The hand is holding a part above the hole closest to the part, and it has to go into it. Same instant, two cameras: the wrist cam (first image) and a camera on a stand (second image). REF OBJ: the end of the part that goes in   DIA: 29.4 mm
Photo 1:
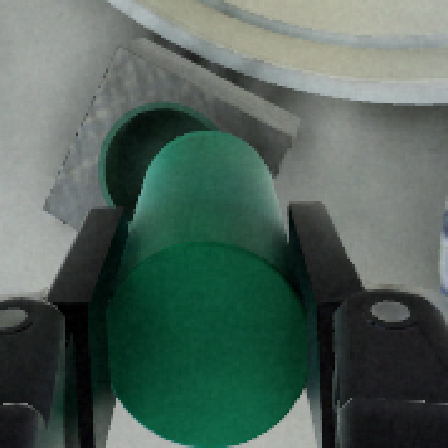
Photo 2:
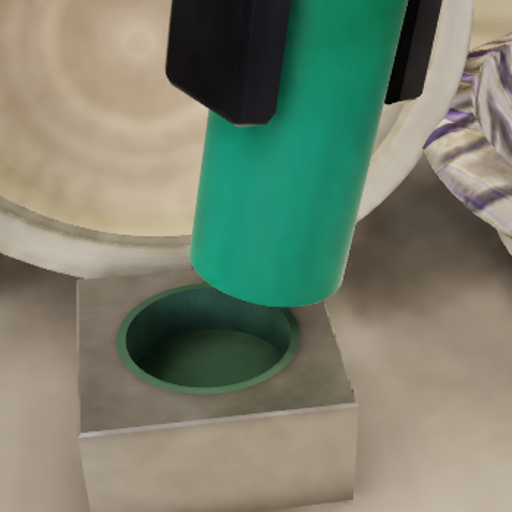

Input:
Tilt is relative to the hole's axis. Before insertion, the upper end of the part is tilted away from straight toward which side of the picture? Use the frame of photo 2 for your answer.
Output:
Right

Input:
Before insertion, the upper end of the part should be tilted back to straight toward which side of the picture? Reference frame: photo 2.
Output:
Left

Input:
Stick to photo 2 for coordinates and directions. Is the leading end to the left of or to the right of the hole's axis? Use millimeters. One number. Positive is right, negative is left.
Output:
11

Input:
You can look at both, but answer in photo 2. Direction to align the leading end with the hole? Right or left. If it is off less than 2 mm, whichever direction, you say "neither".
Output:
Left

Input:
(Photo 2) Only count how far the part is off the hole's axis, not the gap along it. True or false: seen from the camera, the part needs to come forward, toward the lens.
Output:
True

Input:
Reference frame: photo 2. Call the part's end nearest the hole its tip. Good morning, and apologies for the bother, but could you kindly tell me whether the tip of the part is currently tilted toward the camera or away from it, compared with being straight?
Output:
Toward
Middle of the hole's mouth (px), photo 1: [165, 172]
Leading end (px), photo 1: [208, 194]
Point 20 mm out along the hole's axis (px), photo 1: [144, 197]
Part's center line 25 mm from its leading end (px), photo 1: [208, 242]
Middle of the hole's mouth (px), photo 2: [209, 334]
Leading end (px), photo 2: [266, 265]
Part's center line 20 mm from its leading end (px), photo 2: [284, 170]
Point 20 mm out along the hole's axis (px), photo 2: [204, 246]
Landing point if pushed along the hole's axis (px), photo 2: [267, 314]
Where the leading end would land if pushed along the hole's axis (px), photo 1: [216, 180]
